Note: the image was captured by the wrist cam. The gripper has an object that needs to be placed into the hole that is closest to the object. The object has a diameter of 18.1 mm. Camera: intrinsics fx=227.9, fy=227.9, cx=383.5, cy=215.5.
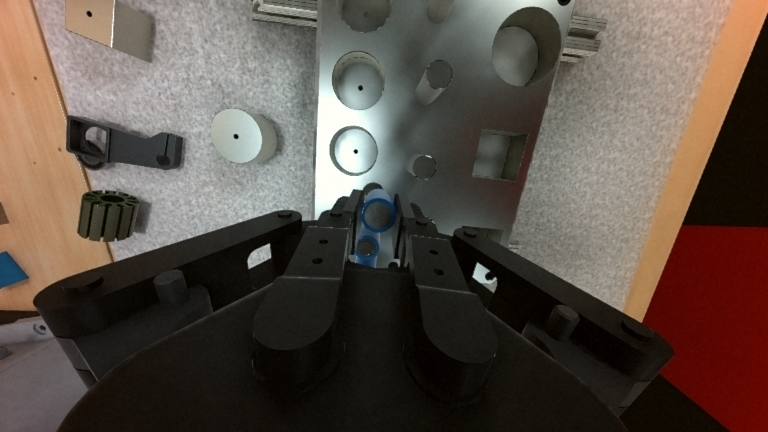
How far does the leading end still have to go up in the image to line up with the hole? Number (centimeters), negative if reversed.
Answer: 0.20
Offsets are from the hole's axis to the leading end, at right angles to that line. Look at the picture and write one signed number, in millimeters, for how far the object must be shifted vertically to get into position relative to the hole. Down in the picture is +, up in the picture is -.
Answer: -2.0 mm
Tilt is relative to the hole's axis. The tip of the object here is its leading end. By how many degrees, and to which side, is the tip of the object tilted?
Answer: 2° to the left
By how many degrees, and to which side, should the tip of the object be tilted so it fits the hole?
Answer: 2° to the right
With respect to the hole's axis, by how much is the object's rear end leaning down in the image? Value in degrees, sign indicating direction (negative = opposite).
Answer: -5
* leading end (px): (377, 200)
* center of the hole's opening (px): (373, 193)
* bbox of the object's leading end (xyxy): [366, 188, 389, 211]
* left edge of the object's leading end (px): (366, 200)
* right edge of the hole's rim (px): (384, 193)
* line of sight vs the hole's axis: 10°
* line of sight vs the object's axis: 7°
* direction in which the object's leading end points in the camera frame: [-0.03, -0.19, 0.98]
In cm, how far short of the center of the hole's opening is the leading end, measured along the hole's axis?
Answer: Hard to tell when looking along the axis: roughly 0.40 to 2.40 cm. A side view would settle it.
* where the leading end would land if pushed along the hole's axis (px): (378, 195)
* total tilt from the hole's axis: 5°
